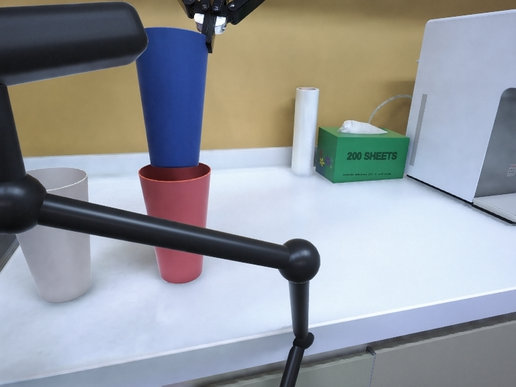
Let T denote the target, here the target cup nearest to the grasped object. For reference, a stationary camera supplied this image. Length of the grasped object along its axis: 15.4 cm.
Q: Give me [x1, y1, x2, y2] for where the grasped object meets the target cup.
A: [20, 0, 270, 250]
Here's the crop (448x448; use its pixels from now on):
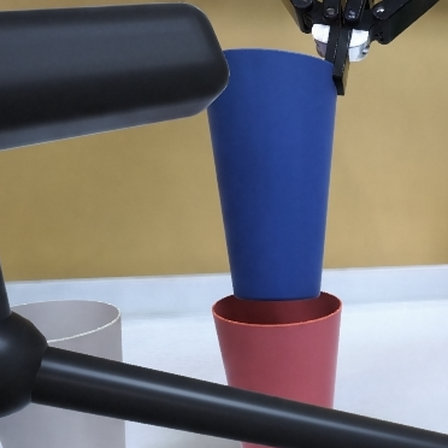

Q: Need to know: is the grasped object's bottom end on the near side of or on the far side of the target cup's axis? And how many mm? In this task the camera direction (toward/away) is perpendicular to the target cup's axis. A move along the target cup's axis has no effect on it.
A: Hard to tell from this view: probably between 4 mm to the near side and 8 mm to the far side. A closer look or another angle would help.

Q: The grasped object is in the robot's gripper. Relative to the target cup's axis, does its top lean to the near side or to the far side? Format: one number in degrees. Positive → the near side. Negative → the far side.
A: -11

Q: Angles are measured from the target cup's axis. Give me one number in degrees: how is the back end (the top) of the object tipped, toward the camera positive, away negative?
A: -11°

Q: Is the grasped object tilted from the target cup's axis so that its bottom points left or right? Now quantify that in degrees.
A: Left, 2°

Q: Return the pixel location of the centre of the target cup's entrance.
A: (278, 305)

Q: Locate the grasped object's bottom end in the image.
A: (277, 297)

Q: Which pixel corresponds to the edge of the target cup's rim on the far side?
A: (277, 288)

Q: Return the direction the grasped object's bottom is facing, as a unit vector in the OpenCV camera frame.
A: [-0.01, 0.99, 0.17]

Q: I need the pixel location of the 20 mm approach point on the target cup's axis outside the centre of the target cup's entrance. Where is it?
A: (276, 278)

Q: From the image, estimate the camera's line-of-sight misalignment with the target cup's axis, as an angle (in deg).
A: 73°

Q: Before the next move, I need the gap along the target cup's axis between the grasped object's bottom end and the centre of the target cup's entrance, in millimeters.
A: 6 mm

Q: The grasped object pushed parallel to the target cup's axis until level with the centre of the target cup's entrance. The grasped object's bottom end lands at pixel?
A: (278, 305)

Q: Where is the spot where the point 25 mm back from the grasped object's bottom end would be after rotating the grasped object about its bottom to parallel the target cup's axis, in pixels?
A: (275, 263)

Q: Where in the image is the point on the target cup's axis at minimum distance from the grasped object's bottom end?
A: (277, 297)
